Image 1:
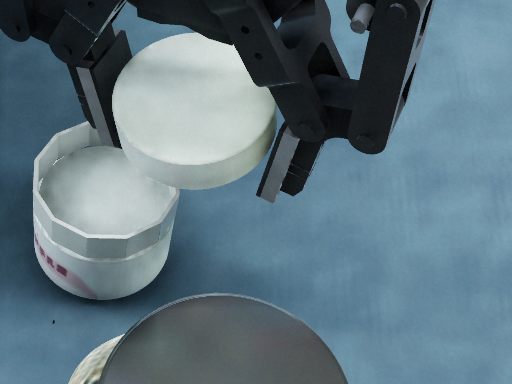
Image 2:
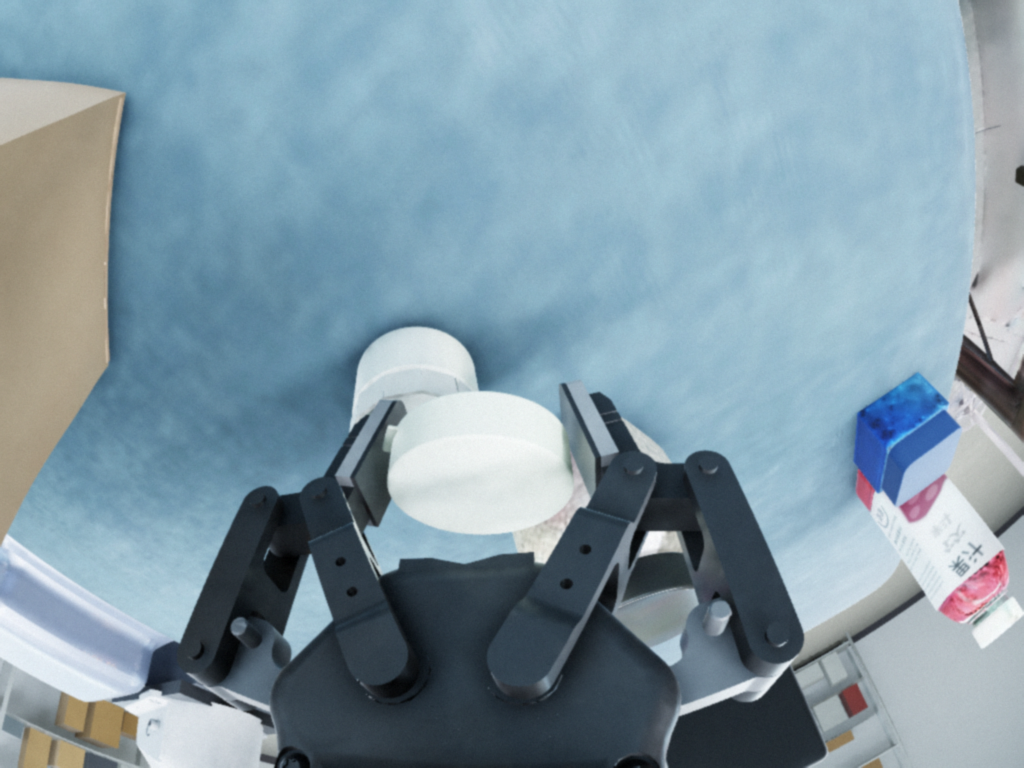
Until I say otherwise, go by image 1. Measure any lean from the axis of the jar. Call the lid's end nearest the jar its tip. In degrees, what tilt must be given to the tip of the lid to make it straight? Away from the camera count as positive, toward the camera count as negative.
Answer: -4°
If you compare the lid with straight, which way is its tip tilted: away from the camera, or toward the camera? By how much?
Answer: Away from the camera, 4 degrees
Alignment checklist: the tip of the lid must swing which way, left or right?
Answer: left
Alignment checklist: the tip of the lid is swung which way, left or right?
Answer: right
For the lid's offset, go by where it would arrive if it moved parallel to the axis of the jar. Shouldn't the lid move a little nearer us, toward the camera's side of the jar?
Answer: Yes
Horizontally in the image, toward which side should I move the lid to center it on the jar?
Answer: The left.
